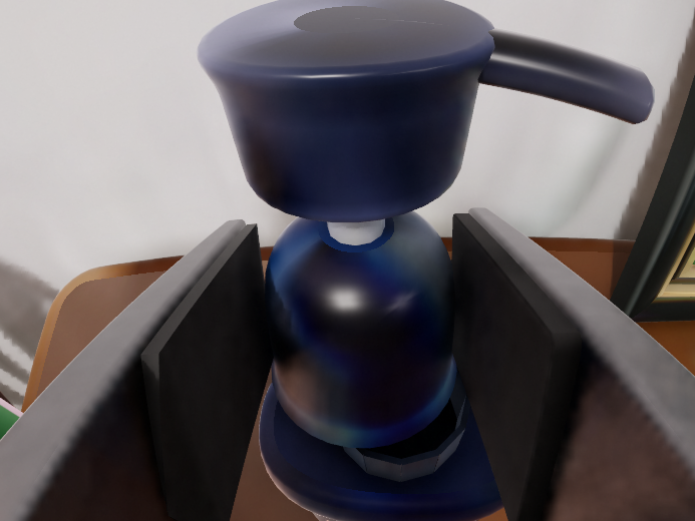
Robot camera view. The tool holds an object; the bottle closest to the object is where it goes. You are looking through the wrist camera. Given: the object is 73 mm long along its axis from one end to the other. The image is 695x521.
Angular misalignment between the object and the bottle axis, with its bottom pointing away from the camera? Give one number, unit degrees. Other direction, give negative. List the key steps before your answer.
If it were straight, the object would be seen about 27° from end-on
It's seen about 32° from end-on
Its back end leans 32 - 27 = 5° away from the camera, so its bottom points toward the camera
Answer: -5
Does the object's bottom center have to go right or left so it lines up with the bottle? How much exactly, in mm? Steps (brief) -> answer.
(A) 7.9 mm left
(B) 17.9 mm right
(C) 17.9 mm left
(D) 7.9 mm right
Bottom at (363, 361), bottle at (400, 394)
Gap along the axis ≈ 2.9 mm
Pushed straight on, it lands at (364, 366)
Its miss has a component of 35.1 px left
Scale that way ≈ 4.46 px/mm
Offset = 35.1 / 4.46 = 7.9 mm
Answer: D
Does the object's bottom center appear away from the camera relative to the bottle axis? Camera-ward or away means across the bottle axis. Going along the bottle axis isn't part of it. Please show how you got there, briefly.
Bottom at (363, 361), bottle at (400, 394)
Gap along the axis ≈ 2.9 mm
Pushed straight on, it lands at (364, 366)
Its miss has a component of 29.4 px away from the camera
Scale that way ≈ 4.05 px/mm
Offset = 29.4 / 4.05 = 7.3 mm
Answer: yes
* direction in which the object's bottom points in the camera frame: [0.01, 0.52, 0.85]
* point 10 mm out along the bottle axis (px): (401, 375)
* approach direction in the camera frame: [0.03, 0.44, 0.90]
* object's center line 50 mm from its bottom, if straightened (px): (343, 192)
